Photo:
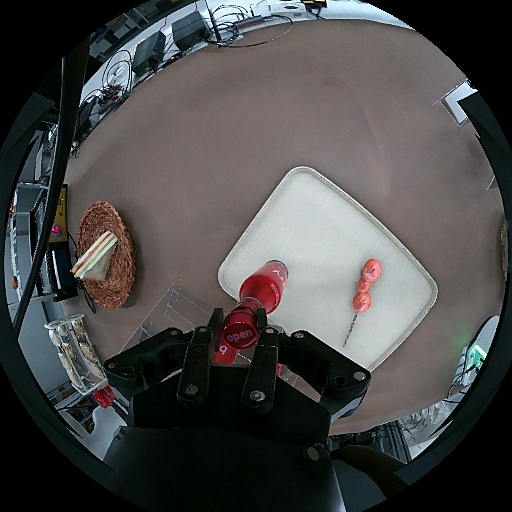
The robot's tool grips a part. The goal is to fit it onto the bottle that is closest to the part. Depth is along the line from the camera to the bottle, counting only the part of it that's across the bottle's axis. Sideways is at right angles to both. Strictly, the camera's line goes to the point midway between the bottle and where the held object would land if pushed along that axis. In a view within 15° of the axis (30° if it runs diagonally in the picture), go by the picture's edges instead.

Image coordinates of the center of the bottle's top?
[243, 318]

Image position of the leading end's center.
[240, 325]

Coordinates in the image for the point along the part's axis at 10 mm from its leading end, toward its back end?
[240, 331]

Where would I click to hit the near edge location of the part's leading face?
[249, 312]

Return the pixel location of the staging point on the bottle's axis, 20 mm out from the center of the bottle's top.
[235, 329]

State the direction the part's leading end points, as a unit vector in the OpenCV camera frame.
[-0.02, -0.16, 0.99]

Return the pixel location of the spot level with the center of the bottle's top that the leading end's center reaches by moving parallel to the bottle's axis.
[242, 323]

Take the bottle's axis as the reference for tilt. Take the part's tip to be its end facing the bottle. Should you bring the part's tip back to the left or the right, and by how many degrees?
The right, 14°

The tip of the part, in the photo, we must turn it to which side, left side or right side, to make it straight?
right

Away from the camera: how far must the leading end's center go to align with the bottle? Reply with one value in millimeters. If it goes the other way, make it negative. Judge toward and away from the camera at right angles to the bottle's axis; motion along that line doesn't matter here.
-5

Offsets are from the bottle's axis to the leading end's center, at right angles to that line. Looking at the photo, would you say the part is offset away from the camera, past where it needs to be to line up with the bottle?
Yes
